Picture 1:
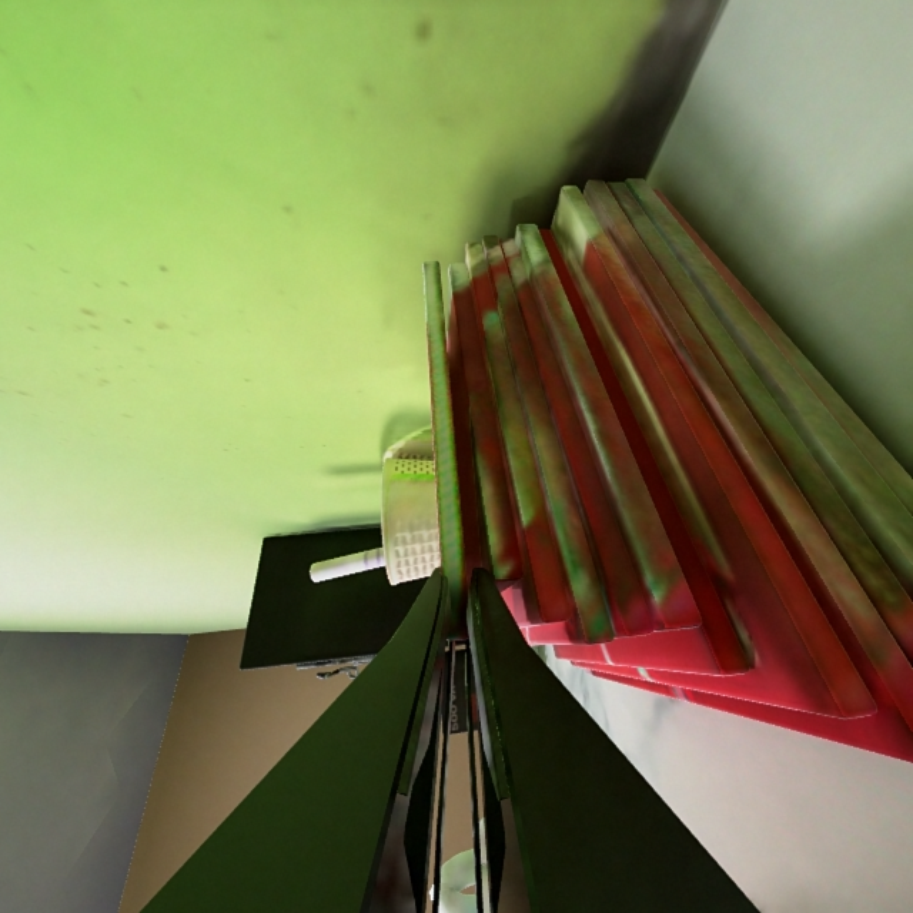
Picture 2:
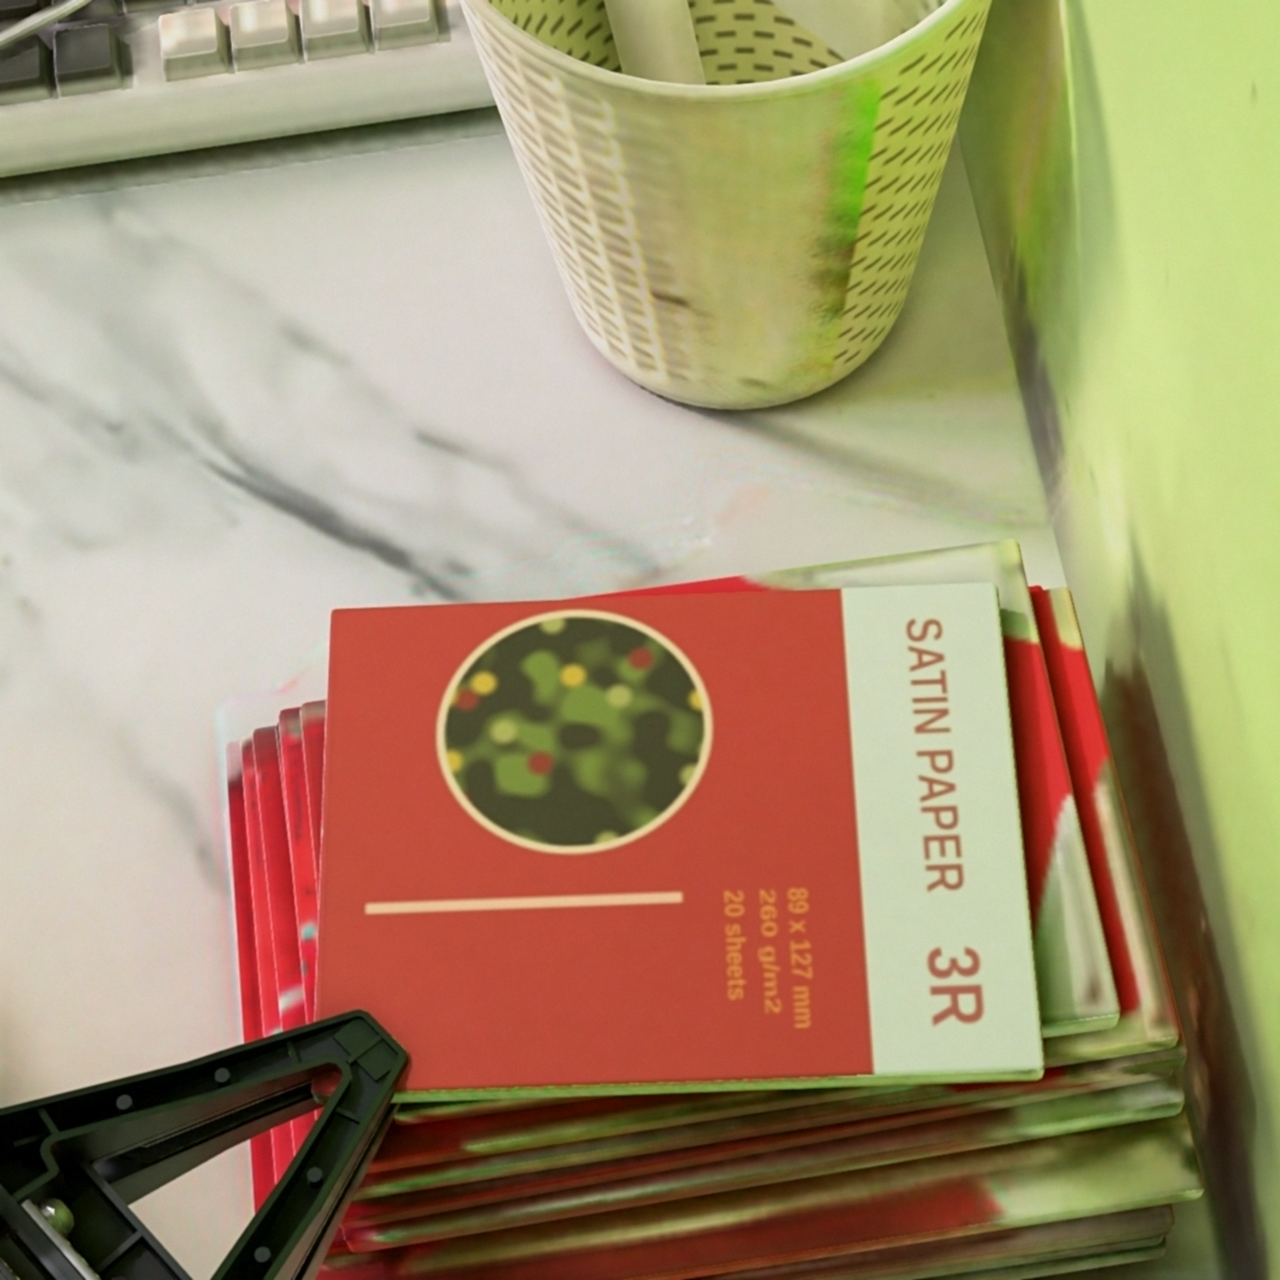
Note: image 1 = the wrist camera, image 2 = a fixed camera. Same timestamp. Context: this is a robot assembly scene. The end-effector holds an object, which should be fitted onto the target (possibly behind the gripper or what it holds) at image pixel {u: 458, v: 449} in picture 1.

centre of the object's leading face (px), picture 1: (450, 461)
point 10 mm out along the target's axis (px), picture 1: (438, 450)
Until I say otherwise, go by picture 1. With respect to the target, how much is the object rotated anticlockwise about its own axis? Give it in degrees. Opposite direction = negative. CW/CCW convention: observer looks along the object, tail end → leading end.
-6
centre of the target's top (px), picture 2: (718, 811)
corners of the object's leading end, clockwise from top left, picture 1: (439, 258), (472, 639), (458, 613), (442, 398)
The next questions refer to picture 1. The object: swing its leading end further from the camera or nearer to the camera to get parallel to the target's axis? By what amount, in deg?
1° further
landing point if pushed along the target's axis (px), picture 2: (671, 850)
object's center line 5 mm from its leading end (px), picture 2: (669, 830)
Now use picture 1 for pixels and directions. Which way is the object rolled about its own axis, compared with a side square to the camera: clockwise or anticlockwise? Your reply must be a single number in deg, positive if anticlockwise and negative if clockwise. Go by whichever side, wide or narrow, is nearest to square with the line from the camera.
21
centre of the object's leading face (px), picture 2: (670, 840)
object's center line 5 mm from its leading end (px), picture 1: (439, 462)
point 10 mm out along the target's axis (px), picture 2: (717, 791)
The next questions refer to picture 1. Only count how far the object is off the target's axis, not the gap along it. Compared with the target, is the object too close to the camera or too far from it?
Too close
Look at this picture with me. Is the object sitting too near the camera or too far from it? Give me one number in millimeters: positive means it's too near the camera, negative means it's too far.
+11.2 mm
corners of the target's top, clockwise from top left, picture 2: (348, 624), (1018, 533), (1124, 1015), (388, 1116)
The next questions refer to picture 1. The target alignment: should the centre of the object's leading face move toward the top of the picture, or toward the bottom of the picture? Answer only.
up
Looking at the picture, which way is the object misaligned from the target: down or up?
Down
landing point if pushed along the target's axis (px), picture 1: (461, 461)
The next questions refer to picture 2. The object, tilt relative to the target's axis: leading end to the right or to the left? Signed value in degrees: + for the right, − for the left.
-1
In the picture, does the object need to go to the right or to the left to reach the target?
It needs to go to the right.
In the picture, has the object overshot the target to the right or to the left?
It has overshot to the left.
